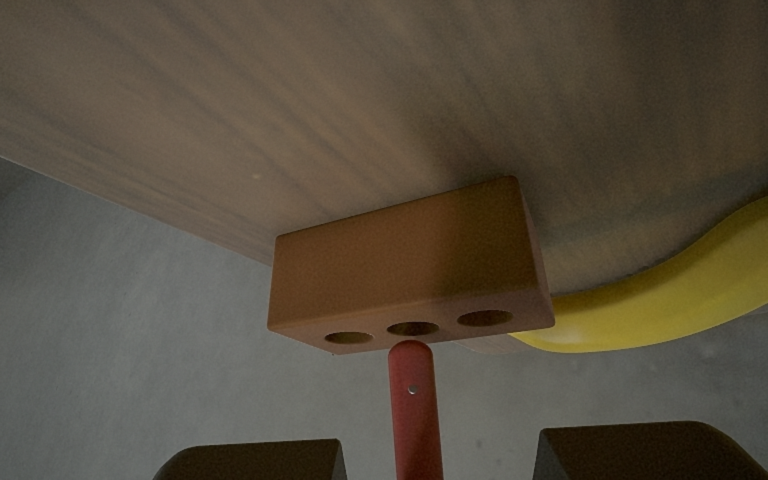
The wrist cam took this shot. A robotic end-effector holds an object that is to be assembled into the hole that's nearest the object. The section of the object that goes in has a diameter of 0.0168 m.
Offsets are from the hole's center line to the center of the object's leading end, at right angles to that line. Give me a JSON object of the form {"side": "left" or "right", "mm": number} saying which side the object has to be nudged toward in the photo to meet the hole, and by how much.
{"side": "right", "mm": 1.7}
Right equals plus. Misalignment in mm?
-1.7 mm
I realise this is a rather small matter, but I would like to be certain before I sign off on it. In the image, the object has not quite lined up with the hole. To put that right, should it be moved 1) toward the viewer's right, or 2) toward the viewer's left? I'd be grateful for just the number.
1
